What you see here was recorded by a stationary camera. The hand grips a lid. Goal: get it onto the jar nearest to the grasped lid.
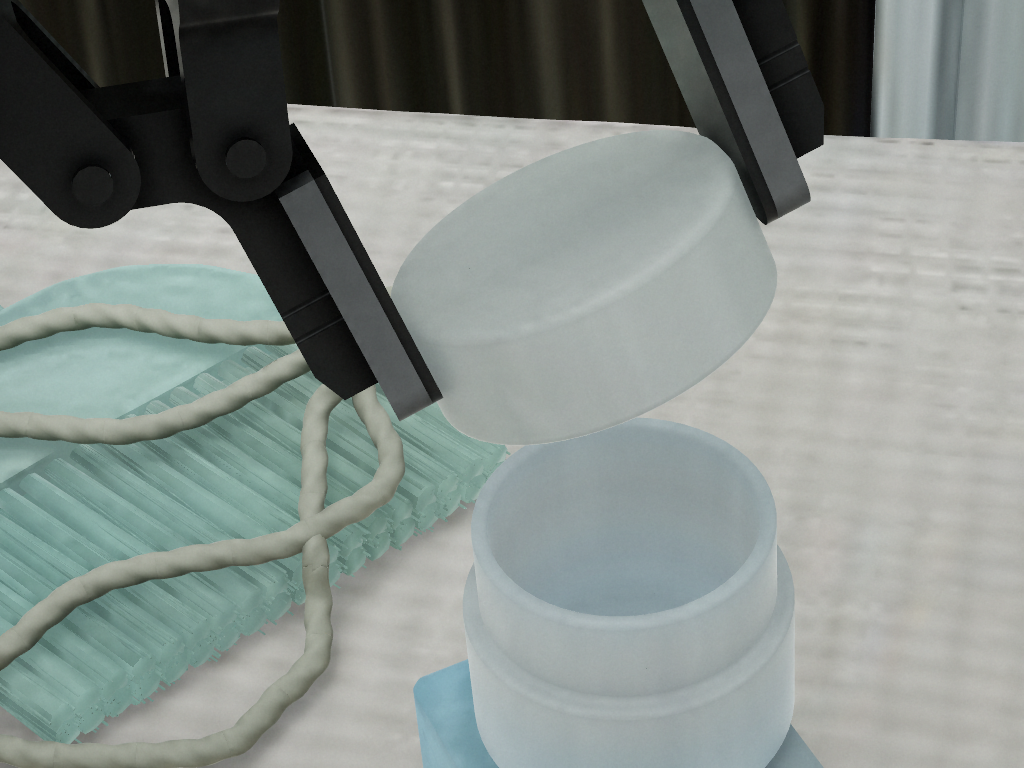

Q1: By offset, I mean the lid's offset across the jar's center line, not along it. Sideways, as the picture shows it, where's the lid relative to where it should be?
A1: Too far left
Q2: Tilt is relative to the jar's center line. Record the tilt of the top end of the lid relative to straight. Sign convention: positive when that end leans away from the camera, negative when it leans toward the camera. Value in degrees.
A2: 10°
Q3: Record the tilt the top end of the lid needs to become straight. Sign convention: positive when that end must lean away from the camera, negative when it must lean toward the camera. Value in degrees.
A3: -10°
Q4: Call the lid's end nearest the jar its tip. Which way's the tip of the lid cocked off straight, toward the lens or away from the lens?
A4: Toward
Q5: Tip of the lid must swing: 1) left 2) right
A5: 1
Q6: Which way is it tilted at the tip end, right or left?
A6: right
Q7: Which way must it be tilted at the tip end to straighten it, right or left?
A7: left
